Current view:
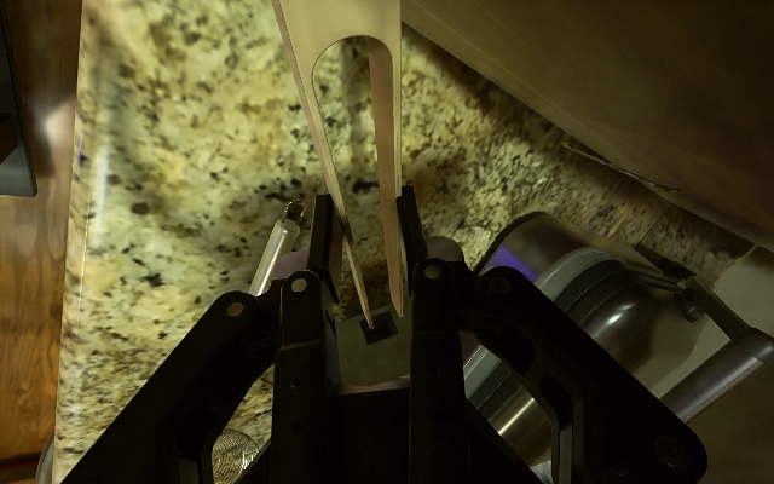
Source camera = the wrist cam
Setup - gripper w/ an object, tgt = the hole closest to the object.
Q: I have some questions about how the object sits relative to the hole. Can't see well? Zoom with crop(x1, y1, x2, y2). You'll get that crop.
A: crop(310, 250, 440, 380)
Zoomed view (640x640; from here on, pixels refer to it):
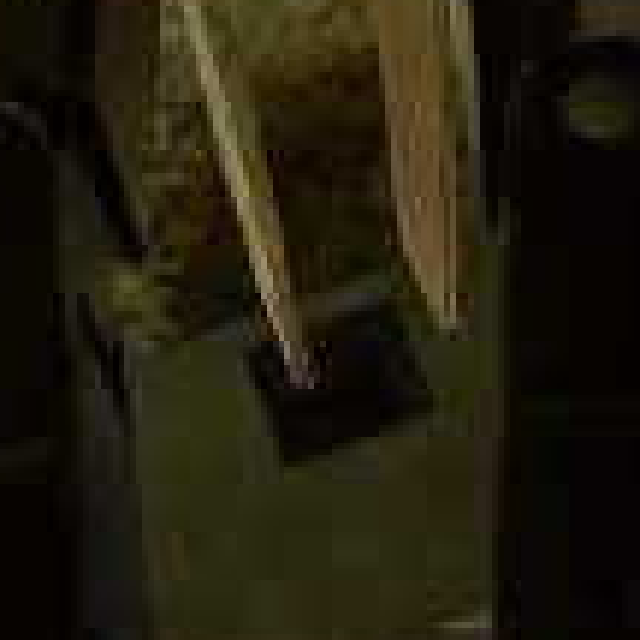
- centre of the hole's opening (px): (339, 379)
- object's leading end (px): (359, 313)
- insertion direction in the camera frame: [-0.04, 0.50, 0.86]

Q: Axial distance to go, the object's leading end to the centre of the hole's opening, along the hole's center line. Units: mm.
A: Hard to tell at this size: about 31 to 61 mm. A closer look would settle it.
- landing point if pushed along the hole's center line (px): (351, 383)
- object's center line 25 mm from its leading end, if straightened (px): (365, 252)
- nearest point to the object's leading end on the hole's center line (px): (345, 309)

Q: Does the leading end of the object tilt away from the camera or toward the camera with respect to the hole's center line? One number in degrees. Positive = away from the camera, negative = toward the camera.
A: -1

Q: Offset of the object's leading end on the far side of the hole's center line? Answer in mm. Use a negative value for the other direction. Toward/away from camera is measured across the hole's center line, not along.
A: 0

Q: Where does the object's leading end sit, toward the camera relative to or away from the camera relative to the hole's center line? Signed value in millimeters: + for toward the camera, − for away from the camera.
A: 0

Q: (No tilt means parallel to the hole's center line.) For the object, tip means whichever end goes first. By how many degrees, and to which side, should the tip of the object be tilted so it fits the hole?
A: 5° to the left

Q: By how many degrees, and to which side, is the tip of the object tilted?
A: 5° to the right
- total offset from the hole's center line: 2 mm
